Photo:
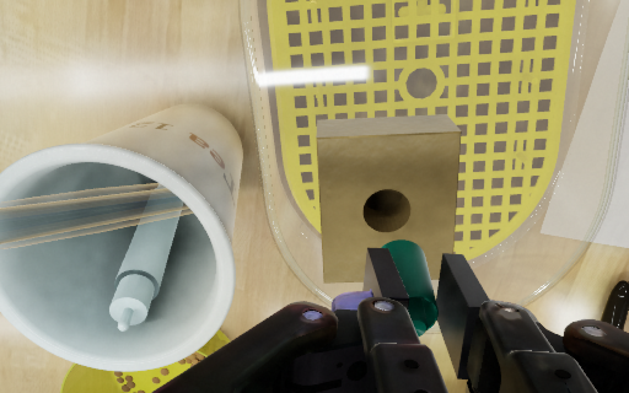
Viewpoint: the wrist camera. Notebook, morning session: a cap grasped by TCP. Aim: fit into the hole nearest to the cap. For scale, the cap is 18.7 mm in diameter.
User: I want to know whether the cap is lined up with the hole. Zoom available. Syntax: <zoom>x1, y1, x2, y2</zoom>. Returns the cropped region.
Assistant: <zoom>270, 120, 510, 360</zoom>
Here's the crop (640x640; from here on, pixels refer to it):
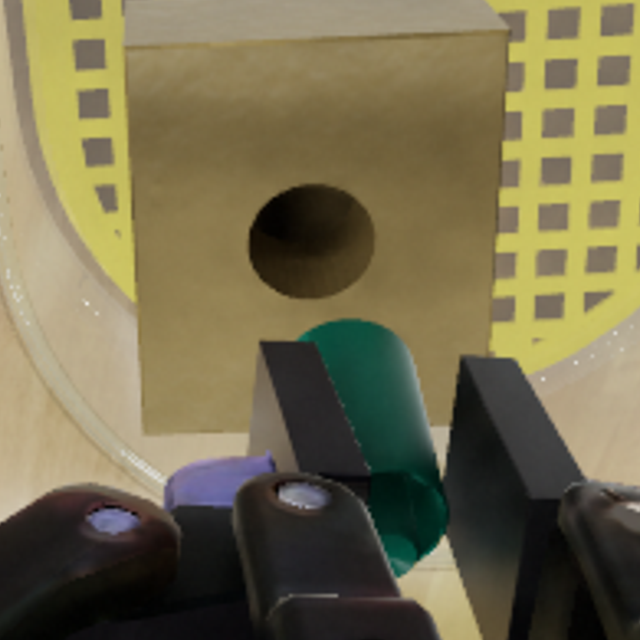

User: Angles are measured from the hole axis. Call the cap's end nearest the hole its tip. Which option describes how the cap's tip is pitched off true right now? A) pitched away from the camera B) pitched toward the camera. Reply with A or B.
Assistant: B

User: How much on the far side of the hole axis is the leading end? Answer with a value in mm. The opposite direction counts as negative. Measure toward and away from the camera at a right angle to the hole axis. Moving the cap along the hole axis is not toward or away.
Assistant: +7

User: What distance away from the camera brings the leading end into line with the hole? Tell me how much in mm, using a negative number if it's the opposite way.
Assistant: -7
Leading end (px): [345, 376]
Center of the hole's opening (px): [311, 243]
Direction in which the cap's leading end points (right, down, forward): [0.02, -0.46, 0.89]
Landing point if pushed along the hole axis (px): [322, 283]
